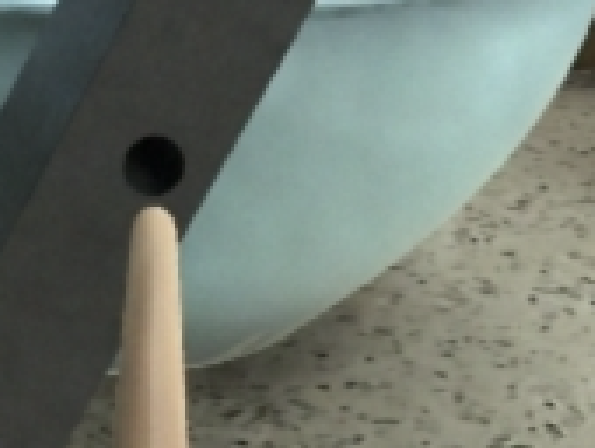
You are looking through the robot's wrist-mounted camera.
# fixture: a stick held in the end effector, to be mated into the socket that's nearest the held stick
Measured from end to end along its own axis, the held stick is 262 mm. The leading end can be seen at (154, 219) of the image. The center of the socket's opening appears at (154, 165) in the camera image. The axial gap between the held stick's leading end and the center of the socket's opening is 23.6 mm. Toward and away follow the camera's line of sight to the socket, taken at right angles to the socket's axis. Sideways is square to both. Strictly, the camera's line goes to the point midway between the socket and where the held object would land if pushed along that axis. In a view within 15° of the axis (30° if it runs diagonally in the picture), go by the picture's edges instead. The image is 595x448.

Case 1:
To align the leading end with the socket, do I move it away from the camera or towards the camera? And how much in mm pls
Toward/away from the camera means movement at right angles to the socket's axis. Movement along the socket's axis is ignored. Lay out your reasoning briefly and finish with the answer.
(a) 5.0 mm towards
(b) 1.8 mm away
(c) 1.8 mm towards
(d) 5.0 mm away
Leading end at (154, 219), socket at (154, 165)
Gap along the axis ≈ 23.6 mm
Pushed straight in, it lands at (118, 127)
Its miss has a component of 48.5 px towards the camera
Scale that way ≈ 9.75 px/mm
Offset = 48.5 / 9.75 = 5.0 mm
=> d
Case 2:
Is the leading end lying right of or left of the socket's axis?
left
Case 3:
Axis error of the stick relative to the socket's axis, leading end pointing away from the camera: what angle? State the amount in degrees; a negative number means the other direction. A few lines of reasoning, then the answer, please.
Leading end at (154, 219)
30 mm back along its center line: (151, 380)
If it were straight, that would be at (216, 380)
The difference has a component of 23.1 px towards the camera
At about 12.87 px/mm, that's 23.1 / 12.87 = 1.8 mm
Its rear end leans asin(1.8 / 30) = 3° that way, so its leading end points away from the camera
=> +3
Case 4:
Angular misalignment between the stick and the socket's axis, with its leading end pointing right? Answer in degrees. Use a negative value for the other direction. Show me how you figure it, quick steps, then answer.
Leading end at (154, 219)
30 mm back along its center line: (151, 380)
If it were straight, that would be at (216, 380)
The difference has a component of 60.7 px left
At about 14.49 px/mm, that's 60.7 / 14.49 = 4.2 mm
Its rear end leans asin(4.2 / 30) = 8° that way, so its leading end points right
=> +8
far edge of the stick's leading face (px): (161, 237)
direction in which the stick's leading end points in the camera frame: [0.01, -0.33, 0.94]
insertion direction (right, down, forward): [-0.14, -0.34, 0.93]
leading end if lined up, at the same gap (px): (194, 261)
